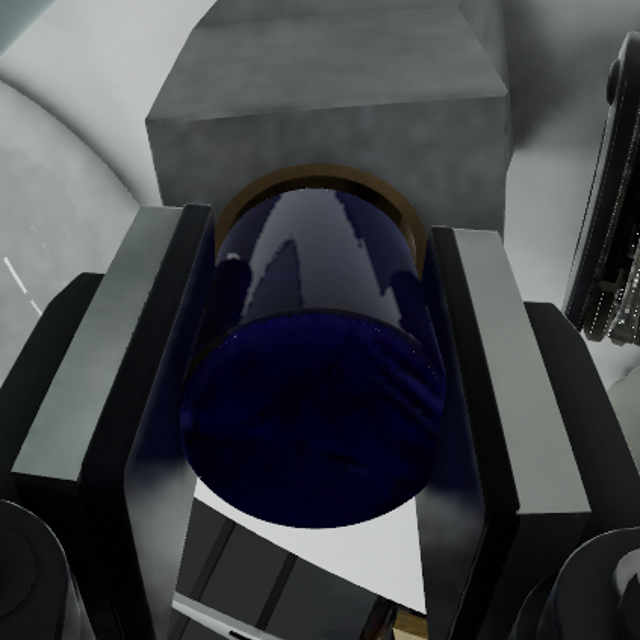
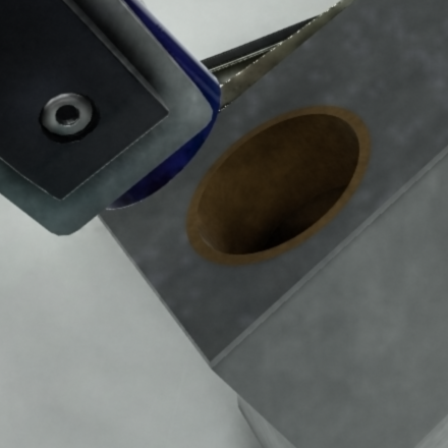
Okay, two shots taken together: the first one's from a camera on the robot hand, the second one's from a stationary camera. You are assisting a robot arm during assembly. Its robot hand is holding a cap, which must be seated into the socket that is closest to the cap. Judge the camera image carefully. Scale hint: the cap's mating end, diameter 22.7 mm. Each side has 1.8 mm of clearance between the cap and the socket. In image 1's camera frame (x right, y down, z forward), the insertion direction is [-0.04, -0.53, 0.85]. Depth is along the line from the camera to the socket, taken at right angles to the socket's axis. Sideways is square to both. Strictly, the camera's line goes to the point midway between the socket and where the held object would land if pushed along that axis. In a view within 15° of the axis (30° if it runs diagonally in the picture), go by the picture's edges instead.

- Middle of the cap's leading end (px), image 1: [314, 281]
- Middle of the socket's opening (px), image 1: [319, 261]
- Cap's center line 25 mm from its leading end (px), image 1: [316, 421]
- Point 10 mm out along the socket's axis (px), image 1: [319, 306]
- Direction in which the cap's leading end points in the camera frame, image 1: [-0.05, -0.41, 0.91]
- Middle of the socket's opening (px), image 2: [276, 180]
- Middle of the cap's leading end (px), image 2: [153, 138]
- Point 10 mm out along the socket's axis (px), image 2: [239, 132]
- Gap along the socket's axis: 17.2 mm
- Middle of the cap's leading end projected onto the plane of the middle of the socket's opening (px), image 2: [226, 221]
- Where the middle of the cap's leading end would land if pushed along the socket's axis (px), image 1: [315, 203]
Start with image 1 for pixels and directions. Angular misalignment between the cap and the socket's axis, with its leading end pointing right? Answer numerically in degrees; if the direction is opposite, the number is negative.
0
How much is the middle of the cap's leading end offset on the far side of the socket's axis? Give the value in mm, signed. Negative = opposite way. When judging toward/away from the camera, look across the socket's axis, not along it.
-9.0
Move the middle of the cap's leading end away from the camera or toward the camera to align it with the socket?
Away
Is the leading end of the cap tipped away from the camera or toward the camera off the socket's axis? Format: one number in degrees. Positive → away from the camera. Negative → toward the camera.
8
